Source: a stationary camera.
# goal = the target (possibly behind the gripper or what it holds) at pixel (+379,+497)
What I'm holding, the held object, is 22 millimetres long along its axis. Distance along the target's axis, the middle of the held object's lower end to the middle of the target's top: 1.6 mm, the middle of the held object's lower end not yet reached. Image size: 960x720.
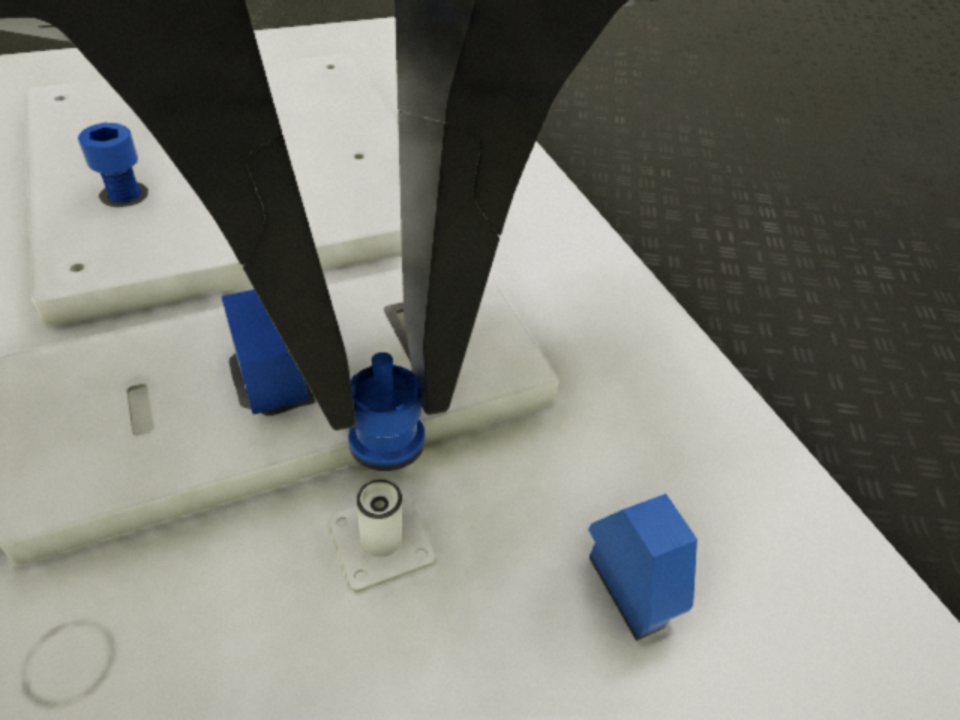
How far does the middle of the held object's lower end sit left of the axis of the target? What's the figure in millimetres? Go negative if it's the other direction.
-2.0
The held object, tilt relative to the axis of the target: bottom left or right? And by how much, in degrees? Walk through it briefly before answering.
Bottom at x=387, y=443
20 mm back along its center line: x=382, y=366
If it were straight, that would be at x=385, y=375
The difference has a component of 2.3 px left
At about 5.77 px/mm, that's 2.3 / 5.77 = 0.4 mm
Its upper end leans asin(0.4 / 20) = 1° that way, so its bottom points right
Answer: 1 degree right
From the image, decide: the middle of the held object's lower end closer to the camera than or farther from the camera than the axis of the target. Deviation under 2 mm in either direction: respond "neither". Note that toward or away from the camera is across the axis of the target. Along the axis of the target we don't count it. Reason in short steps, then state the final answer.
Bottom at x=387, y=443, target at x=379, y=497
Gap along the axis ≈ 1.6 mm
Pushed straight on, it lands at x=387, y=448
Its miss has a component of 48.5 px farther from the camera
Scale that way ≈ 4.41 px/mm
Offset = 48.5 / 4.41 = 11.0 mm
Answer: Farther
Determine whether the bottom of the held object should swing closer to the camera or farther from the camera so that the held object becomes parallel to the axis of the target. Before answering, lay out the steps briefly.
Bottom at x=387, y=443
20 mm back along its center line: x=382, y=366
If it were straight, that would be at x=385, y=375
The difference has a component of 9.2 px farther from the camera
At about 4.26 px/mm, that's 9.2 / 4.26 = 2.2 mm
Its upper end leans asin(2.2 / 20) = 6° that way, so its bottom points closer to the camera
Answer: Farther
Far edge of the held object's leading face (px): x=386, y=416
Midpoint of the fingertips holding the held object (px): x=391, y=409
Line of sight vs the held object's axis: 42 degrees
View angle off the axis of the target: 32 degrees
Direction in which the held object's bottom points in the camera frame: [-0.04, 0.75, 0.66]
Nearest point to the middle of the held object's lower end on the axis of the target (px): x=378, y=492
